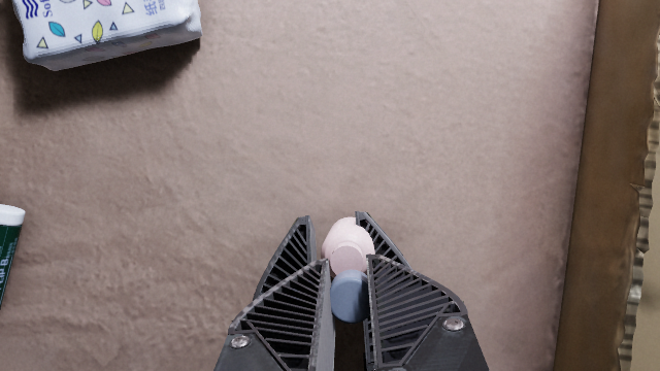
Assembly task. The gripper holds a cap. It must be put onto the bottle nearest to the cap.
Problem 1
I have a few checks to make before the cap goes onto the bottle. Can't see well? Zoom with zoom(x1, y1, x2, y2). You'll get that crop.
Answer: zoom(280, 231, 420, 371)
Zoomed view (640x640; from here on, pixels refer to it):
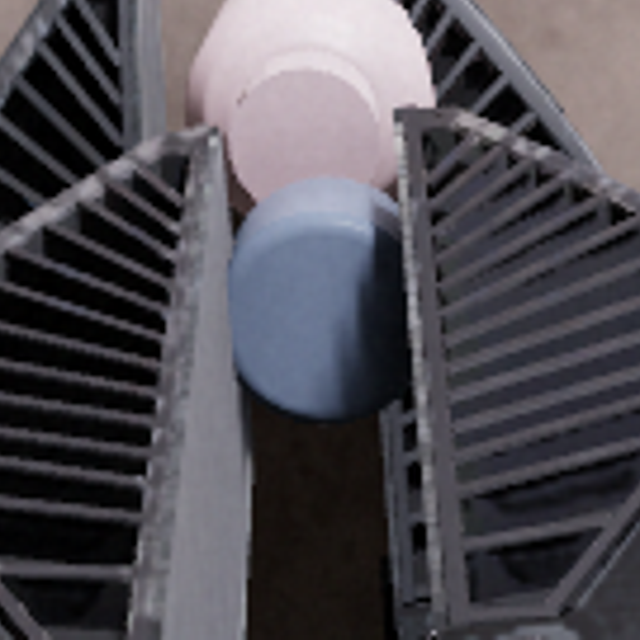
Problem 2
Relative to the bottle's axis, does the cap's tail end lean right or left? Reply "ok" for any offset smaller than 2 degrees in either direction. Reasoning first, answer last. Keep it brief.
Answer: Leading end at (328, 273)
10 mm back along its center line: (324, 304)
If it were straight, that would be at (326, 304)
The difference has a component of 1.5 px left
At about 14.04 px/mm, that's 1.5 / 14.04 = 0.1 mm
Its tail end leans asin(0.1 / 10) = 1° that way, so its leading end points right
Answer: ok
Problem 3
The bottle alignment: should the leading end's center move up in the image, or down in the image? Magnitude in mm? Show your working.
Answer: Leading end at (328, 273), bottle at (304, 143)
Gap along the axis ≈ 1.0 mm
Pushed straight on, it lands at (328, 270)
Its miss has a component of 127.4 px down in the image
Scale that way ≈ 13.04 px/mm
Offset = 127.4 / 13.04 = 9.8 mm
Answer: Up, 9.8 mm
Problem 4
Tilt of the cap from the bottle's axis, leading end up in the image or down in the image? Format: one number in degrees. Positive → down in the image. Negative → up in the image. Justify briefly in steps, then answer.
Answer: Leading end at (328, 273)
10 mm back along its center line: (324, 304)
If it were straight, that would be at (326, 304)
The difference has a component of 0.2 px up in the image
At about 13.85 px/mm, that's 0.2 / 13.85 = 0.0 mm
Its tail end leans asin(0.0 / 10) = 0° that way
Answer: 0
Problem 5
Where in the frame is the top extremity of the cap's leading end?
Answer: (328, 173)
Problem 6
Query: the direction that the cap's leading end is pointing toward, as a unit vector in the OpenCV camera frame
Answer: [0.07, -0.02, 1.00]
